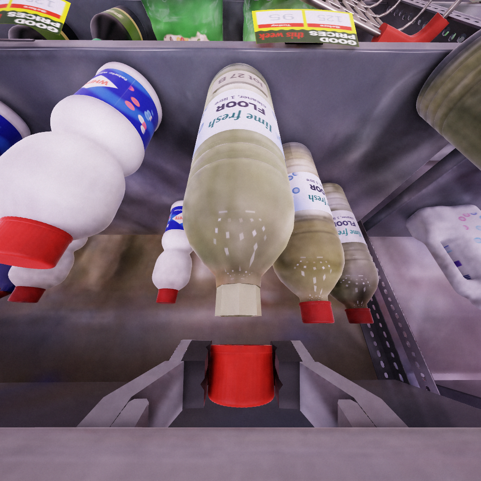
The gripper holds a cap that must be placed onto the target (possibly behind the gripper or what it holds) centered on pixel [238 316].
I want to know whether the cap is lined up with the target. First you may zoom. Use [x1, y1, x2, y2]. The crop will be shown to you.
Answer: [180, 280, 320, 420]
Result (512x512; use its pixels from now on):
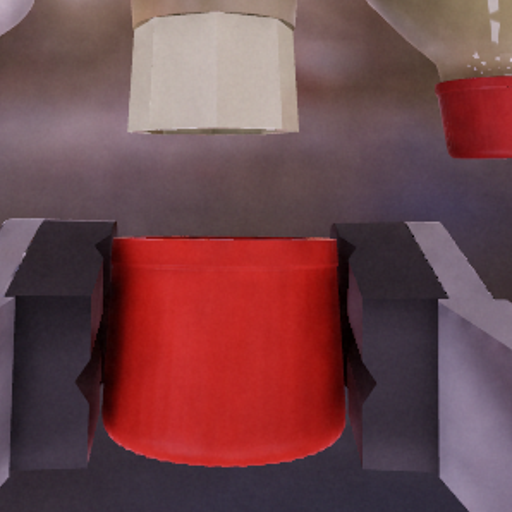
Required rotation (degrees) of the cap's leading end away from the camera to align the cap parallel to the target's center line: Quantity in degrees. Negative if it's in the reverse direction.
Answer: -5
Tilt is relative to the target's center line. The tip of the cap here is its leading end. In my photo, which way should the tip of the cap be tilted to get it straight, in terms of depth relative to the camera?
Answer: Toward the camera
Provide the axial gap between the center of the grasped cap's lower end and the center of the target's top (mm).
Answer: 13 mm
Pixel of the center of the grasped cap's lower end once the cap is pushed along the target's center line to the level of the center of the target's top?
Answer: [223, 132]
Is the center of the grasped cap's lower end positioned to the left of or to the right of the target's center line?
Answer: right
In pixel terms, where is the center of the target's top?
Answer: [212, 132]
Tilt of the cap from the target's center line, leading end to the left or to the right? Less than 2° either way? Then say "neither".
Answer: neither
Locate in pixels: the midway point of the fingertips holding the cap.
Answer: [223, 266]
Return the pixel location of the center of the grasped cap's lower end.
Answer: [224, 237]
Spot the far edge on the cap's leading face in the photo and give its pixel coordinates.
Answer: [223, 236]
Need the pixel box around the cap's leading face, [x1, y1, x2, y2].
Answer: [110, 236, 338, 240]
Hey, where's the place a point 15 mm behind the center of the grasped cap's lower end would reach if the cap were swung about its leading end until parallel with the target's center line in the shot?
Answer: [224, 381]
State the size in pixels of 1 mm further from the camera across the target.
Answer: 0.3
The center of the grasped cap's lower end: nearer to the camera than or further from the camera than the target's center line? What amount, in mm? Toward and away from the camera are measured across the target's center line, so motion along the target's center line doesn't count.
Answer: Unclear from this view: probably between 10 mm nearer and 12 mm further. I'd look again from closer, or from another side.
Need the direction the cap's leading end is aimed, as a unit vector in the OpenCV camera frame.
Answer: [0.01, -0.84, 0.55]
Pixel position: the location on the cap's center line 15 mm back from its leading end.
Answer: [224, 384]
